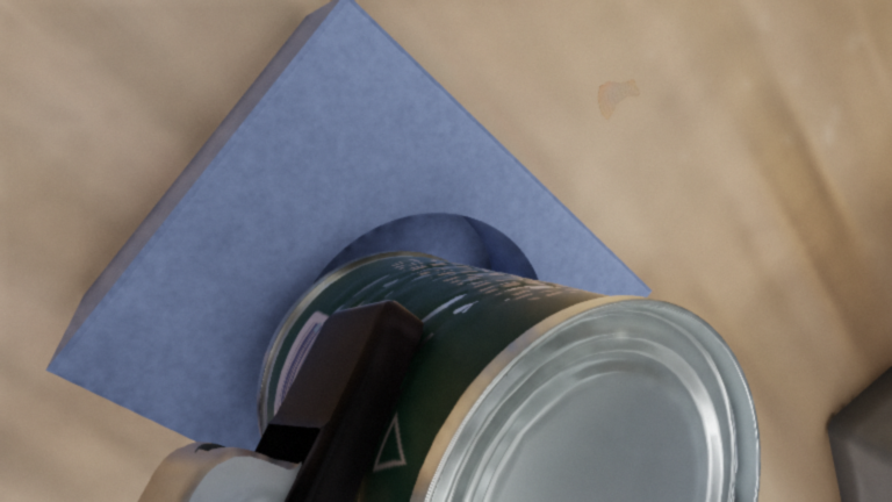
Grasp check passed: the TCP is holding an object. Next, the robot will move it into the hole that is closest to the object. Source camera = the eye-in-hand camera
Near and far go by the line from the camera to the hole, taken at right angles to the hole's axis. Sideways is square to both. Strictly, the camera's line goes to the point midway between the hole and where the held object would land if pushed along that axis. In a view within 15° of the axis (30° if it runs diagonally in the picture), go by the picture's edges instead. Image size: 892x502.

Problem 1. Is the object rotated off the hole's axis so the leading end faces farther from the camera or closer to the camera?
Farther
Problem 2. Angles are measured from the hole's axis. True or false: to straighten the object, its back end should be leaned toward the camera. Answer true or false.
false
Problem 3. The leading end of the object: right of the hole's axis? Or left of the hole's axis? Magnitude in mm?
12.9 mm left
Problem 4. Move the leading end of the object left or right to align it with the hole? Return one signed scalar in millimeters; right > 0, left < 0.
+12.9
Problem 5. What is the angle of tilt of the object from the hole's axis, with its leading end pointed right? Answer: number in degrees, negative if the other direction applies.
-11
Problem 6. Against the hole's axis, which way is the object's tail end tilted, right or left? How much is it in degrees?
11° right
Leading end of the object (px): (393, 384)
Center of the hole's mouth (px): (428, 346)
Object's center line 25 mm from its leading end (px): (442, 416)
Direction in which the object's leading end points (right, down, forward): [-0.50, -0.09, 0.86]
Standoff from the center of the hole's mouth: 7.9 mm
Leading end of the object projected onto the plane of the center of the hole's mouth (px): (384, 370)
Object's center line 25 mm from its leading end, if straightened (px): (428, 435)
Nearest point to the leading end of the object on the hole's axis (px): (438, 358)
